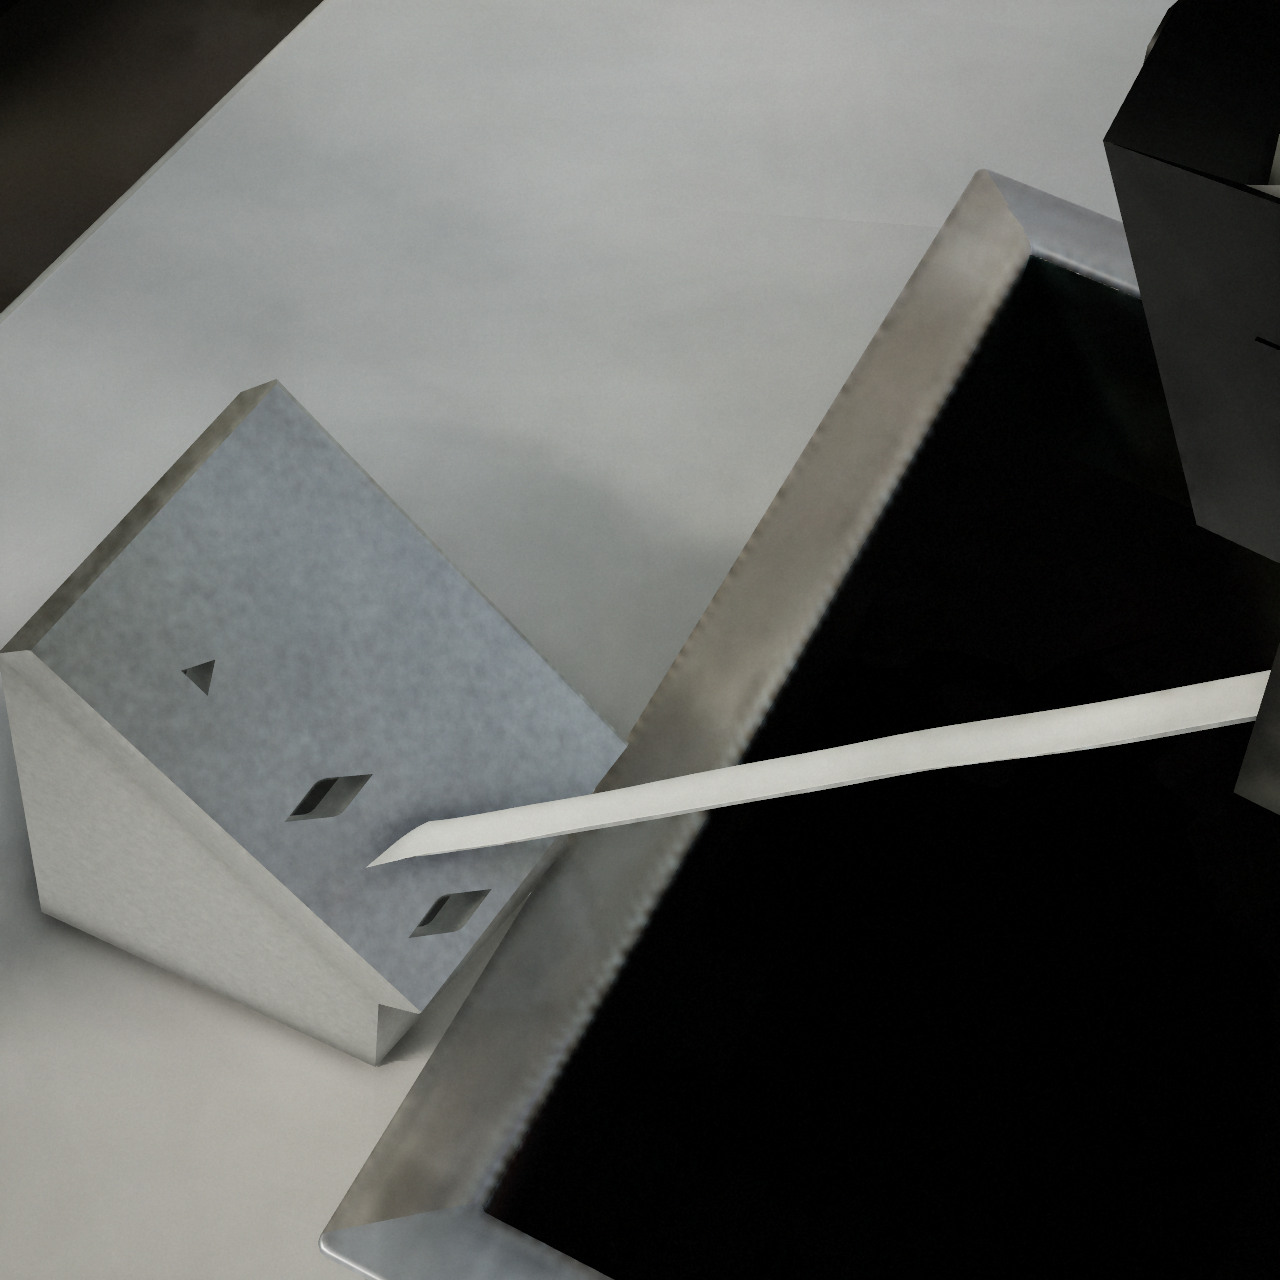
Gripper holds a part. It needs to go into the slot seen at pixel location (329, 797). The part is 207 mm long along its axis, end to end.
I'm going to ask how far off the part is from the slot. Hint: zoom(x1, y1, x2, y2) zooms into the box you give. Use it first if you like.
zoom(180, 670, 600, 1090)
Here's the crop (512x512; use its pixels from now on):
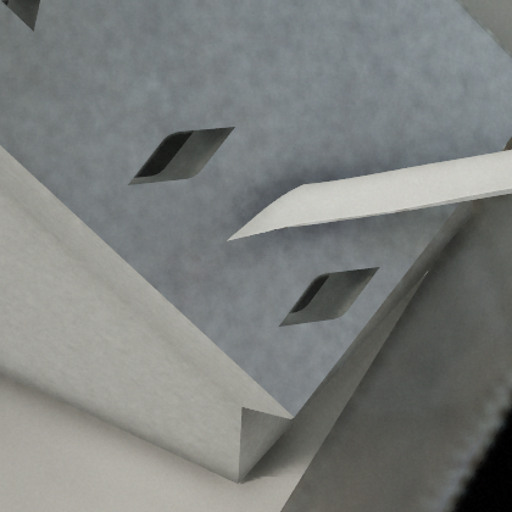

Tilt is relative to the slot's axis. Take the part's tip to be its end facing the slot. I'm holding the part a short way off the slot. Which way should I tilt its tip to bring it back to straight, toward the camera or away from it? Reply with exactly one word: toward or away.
away

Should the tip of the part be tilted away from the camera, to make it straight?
Yes
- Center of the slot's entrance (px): [182, 155]
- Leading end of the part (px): [265, 210]
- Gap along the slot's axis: 7 mm
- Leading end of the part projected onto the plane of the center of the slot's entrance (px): [240, 208]
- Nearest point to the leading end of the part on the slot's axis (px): [205, 156]
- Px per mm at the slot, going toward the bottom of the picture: 8.7

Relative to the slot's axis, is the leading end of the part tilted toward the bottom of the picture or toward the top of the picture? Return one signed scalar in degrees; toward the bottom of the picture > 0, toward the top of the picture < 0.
9

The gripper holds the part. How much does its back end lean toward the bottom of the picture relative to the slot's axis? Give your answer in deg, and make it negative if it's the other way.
-9

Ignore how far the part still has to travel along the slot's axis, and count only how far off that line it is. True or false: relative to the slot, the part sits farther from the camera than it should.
True

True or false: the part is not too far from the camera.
False
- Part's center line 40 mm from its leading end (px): [488, 172]
